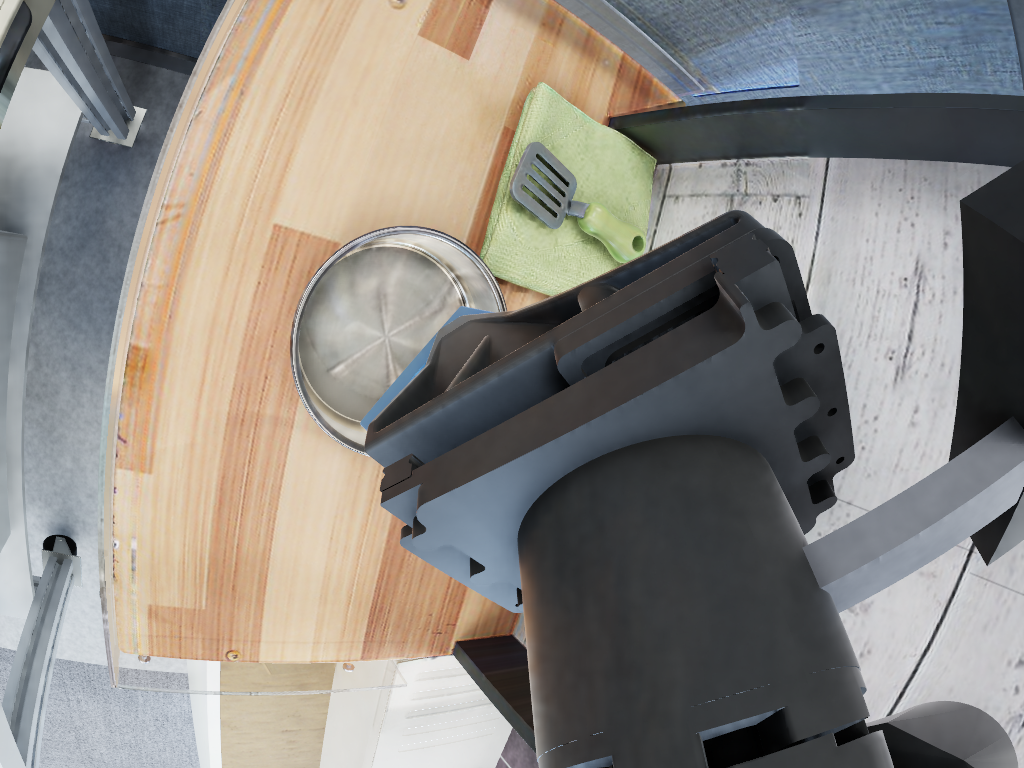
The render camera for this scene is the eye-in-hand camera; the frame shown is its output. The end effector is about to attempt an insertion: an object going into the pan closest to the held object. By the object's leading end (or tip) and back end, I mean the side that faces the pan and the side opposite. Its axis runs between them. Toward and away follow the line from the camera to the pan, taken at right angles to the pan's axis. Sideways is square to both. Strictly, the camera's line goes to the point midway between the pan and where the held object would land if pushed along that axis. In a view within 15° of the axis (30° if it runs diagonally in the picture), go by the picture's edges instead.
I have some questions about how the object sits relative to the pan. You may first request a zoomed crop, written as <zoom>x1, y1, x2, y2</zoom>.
<zoom>210, 80, 720, 590</zoom>
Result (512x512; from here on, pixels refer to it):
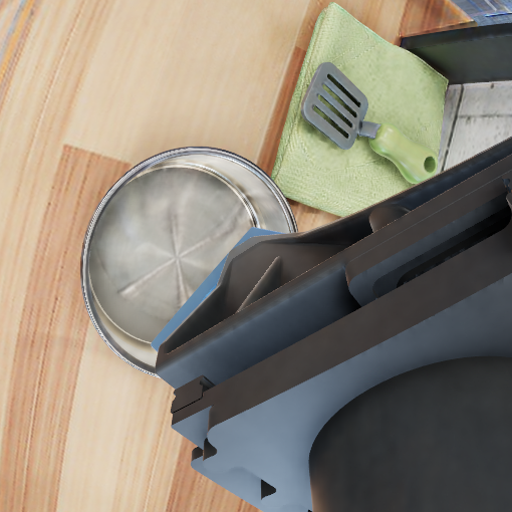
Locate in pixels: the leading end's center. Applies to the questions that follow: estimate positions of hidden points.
(225, 307)
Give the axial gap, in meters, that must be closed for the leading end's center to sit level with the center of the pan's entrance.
0.0175 m
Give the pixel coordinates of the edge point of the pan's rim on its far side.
(285, 309)
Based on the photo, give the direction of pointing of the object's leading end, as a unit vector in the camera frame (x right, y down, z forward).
[-0.56, -0.22, 0.80]
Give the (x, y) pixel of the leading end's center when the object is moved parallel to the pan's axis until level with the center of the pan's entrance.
(208, 298)
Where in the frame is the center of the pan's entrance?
(200, 267)
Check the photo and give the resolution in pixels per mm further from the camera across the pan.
2.2
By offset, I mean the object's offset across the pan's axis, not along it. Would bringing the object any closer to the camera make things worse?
No
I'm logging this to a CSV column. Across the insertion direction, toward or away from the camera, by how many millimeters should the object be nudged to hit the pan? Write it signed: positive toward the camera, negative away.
9.5
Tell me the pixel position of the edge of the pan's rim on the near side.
(100, 216)
